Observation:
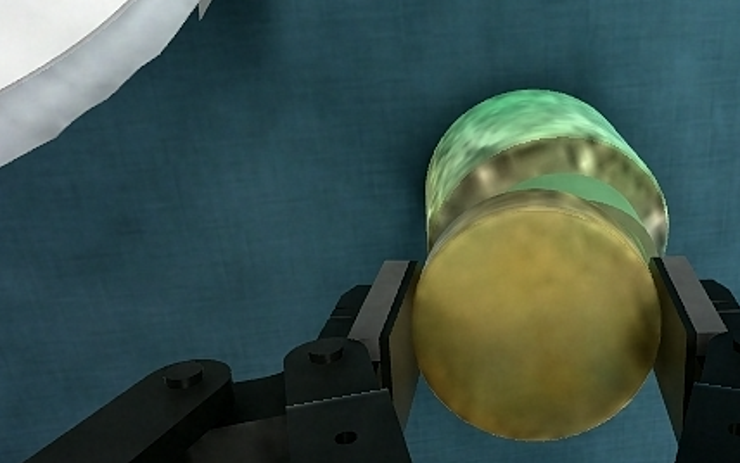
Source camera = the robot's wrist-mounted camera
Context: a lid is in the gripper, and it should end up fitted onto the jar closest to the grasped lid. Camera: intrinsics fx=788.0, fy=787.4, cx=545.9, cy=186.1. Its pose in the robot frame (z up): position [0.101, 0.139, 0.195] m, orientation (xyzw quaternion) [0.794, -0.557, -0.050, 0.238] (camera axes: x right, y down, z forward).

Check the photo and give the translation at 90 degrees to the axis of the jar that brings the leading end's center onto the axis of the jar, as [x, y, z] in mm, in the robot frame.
[0.1, -9.1, 0.0]

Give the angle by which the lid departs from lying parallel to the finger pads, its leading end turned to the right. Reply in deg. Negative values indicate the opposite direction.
0

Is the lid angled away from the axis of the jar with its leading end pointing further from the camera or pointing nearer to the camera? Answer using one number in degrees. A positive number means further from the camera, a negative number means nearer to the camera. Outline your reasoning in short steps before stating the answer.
If it were straight, the lid would be seen about 36° from end-on
It's seen about 22° from end-on
Its rear end leans 36 - 22 = 14° nearer to the camera, so its leading end points further from the camera
So: 14

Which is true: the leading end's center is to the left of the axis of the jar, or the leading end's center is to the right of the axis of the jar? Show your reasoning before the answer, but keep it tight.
Leading end at (535, 300), jar at (567, 286)
Gap along the axis ≈ 9.0 mm
Pushed straight on, it lands at (528, 276)
Its miss has a component of 33.6 px to the left
Scale that way ≈ 4.64 px/mm
Offset = 33.6 / 4.64 = 7.2 mm
So: left

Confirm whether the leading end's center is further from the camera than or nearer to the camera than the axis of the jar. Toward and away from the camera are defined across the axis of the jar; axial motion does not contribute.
nearer

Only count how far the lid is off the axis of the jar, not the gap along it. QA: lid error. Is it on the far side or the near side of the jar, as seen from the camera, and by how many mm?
Near side, 5.6 mm

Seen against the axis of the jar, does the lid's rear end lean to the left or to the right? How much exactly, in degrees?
left, 5°

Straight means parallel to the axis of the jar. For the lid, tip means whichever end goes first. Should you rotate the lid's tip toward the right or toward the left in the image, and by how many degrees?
Toward the left, 5°

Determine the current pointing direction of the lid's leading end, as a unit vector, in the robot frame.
[-0.14, -0.23, -0.96]
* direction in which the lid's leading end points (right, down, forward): [-0.02, -0.24, 0.97]
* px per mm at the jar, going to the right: 4.6
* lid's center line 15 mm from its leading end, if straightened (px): (549, 345)
